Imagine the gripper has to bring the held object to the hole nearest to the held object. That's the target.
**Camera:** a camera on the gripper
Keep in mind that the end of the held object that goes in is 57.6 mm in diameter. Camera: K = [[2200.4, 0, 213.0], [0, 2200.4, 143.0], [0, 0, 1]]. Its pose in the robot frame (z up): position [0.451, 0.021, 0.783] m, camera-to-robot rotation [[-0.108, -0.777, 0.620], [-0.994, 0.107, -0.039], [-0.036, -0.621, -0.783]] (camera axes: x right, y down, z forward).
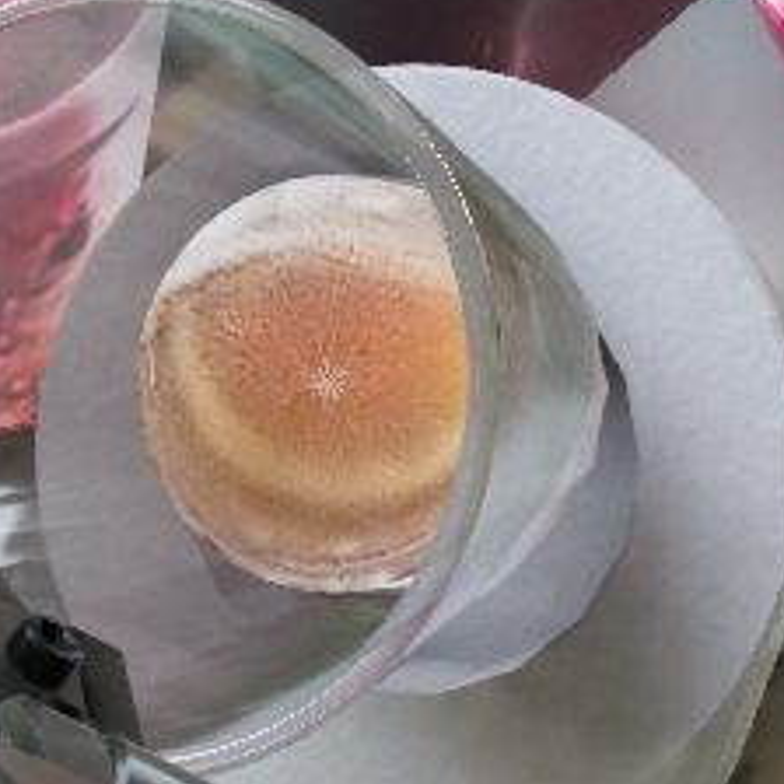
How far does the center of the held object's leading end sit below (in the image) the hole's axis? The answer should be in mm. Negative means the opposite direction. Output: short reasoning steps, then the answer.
Leading end at (400, 384), hole at (400, 452)
Gap along the axis ≈ 12.7 mm
Pushed straight in, it lands at (423, 386)
Its miss has a component of 65.9 px up in the image
Scale that way ≈ 8.06 px/mm
Offset = 65.9 / 8.06 = 8.2 mm
=> -8.2
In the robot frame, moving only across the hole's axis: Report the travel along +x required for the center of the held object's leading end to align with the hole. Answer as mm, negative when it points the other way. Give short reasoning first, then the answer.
Move right ≈ -3.1 mm, along [-0.26, -0.94, 0.23]
Move down in the image ≈ 8.2 mm, along [-0.85, 0.11, -0.51]
x: -3.1 × -0.26 + 8.2 × -0.85 = -6.2 mm
=> -6.2
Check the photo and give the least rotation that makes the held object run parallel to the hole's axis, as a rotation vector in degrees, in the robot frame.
[2, 0, 1]
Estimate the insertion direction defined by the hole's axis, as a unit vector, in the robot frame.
[0.45, -0.32, -0.83]
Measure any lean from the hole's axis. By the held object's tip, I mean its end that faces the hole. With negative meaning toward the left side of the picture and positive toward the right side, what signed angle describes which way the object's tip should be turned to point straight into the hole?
-2°
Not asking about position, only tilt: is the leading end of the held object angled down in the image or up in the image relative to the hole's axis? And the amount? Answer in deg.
1° up
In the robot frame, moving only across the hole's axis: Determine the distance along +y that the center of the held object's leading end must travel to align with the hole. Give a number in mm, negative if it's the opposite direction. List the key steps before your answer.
Move right ≈ -3.1 mm, along [-0.26, -0.94, 0.23]
Move down in the image ≈ 8.2 mm, along [-0.85, 0.11, -0.51]
y: -3.1 × -0.94 + 8.2 × 0.11 = 3.8 mm
=> 3.8
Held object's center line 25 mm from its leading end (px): (340, 381)
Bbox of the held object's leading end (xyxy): [207, 179, 606, 594]
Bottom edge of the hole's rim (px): (402, 695)
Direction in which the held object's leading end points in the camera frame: [0.34, 0.11, 0.93]
